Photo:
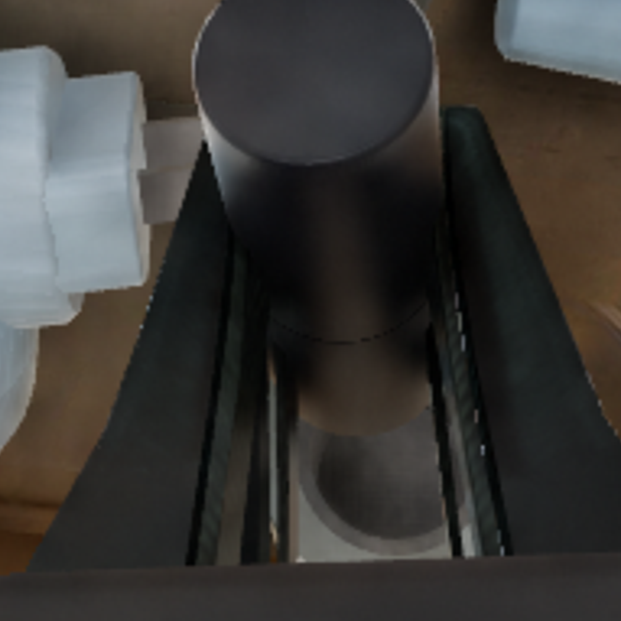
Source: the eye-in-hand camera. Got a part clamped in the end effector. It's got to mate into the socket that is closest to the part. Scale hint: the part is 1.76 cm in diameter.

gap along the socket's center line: 30 mm
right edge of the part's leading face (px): [449, 333]
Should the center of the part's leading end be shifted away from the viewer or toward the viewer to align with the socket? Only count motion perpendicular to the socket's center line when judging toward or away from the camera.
away
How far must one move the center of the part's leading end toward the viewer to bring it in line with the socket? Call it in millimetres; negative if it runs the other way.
-1
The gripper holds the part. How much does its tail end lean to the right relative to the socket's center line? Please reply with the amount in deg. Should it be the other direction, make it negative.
0
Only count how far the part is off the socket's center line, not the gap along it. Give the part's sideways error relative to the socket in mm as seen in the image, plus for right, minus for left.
-2 mm
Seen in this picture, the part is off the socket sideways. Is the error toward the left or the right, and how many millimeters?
Toward the left, 2 mm
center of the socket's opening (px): [393, 449]
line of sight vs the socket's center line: 20 deg
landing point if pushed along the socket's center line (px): [374, 461]
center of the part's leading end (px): [357, 345]
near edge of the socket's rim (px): [405, 539]
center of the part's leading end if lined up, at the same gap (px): [379, 332]
